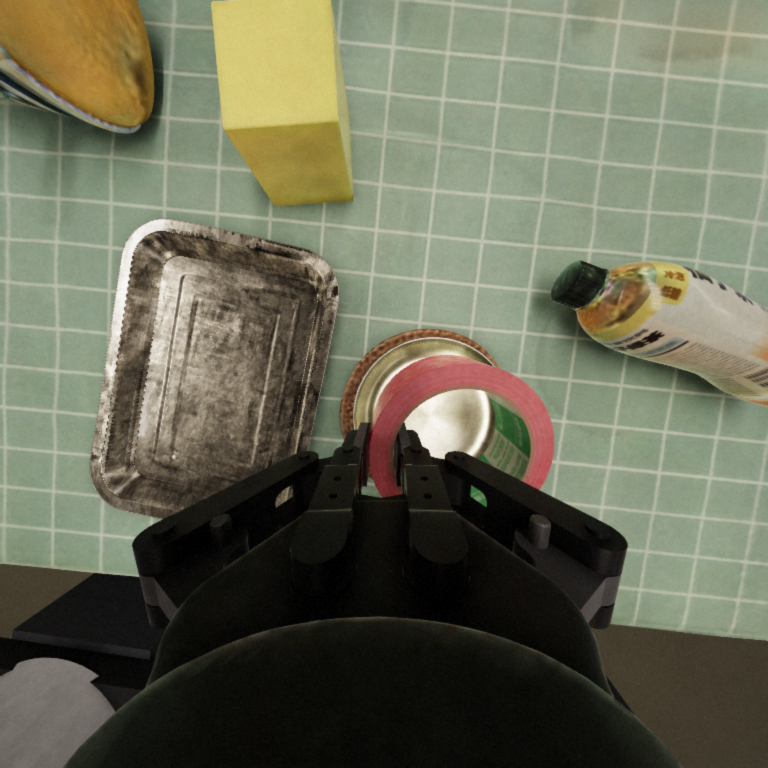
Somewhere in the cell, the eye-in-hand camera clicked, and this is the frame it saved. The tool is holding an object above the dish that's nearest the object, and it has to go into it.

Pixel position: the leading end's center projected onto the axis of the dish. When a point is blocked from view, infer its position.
(442, 427)
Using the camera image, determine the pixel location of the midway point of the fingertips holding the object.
(382, 441)
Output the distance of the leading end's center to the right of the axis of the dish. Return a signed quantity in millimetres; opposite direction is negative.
0
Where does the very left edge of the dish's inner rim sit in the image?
(355, 417)
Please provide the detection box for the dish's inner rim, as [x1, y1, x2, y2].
[355, 340, 510, 493]
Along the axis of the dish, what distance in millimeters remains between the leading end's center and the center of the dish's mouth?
Can't tell exactly from this far: about 23 to 45 mm. A closer look would help.
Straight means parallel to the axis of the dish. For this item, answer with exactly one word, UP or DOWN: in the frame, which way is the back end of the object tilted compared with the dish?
DOWN
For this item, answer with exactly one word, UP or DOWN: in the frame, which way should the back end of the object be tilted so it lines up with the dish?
UP
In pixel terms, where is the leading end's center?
(442, 425)
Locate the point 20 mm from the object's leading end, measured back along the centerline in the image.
(450, 437)
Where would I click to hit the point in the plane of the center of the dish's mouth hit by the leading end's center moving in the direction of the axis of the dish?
(433, 416)
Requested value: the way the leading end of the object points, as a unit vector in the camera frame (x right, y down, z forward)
[0.00, -0.22, 0.97]
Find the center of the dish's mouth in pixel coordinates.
(433, 418)
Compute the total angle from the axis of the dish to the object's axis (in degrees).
10
